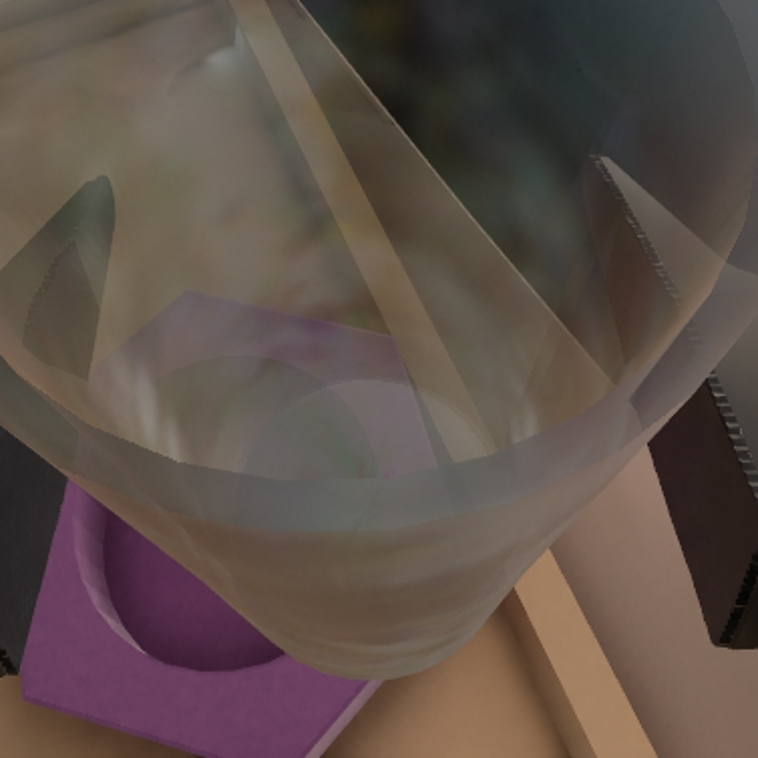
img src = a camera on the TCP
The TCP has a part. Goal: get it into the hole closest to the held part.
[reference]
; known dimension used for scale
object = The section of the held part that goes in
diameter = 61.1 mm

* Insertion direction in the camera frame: [0.03, 0.57, 0.82]
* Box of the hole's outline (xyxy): [73, 355, 381, 671]
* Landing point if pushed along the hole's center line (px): (368, 519)
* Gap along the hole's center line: 3.0 mm

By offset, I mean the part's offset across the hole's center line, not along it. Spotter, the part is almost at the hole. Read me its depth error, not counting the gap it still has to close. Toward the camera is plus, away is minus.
+13.1 mm

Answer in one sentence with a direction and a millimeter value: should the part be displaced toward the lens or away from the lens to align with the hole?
It should be displaced 13.1 mm away from the lens.

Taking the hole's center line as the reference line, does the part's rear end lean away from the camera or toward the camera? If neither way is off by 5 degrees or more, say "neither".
neither

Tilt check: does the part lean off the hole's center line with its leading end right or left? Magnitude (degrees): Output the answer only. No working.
Right, 1 degree
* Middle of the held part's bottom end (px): (368, 515)
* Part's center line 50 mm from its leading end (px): (362, 436)
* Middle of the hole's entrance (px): (227, 498)
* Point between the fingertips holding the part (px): (346, 172)
